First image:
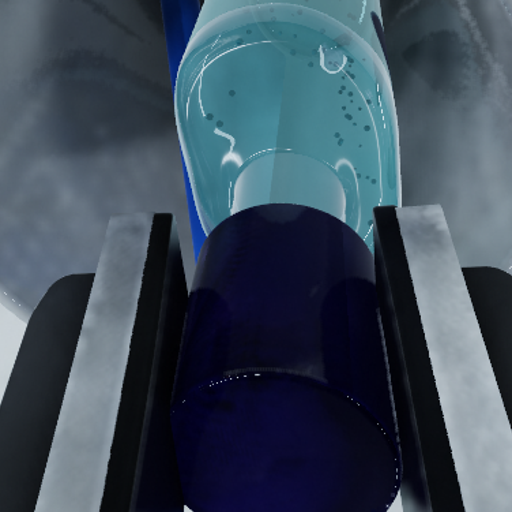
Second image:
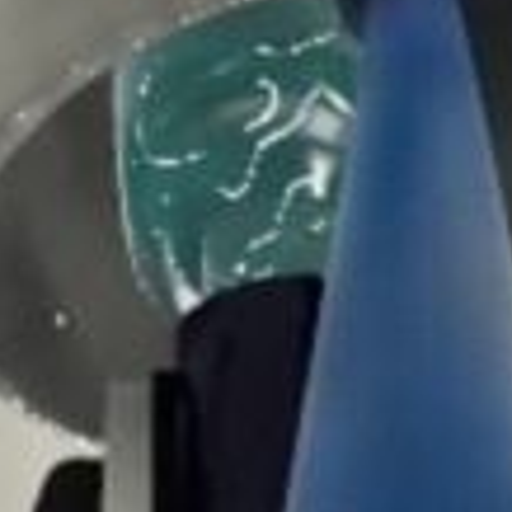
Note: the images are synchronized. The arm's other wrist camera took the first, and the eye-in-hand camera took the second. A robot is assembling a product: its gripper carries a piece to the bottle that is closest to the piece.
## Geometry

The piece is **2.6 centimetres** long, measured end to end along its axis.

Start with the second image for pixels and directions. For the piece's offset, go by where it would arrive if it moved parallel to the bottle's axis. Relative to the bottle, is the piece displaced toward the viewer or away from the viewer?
Toward the viewer
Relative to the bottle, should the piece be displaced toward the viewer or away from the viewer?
Away from the viewer
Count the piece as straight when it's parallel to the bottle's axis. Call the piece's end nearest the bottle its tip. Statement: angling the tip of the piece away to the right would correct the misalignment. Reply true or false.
false
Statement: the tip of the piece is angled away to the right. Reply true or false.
true
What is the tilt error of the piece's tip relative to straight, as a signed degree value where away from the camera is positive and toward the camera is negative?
-4°
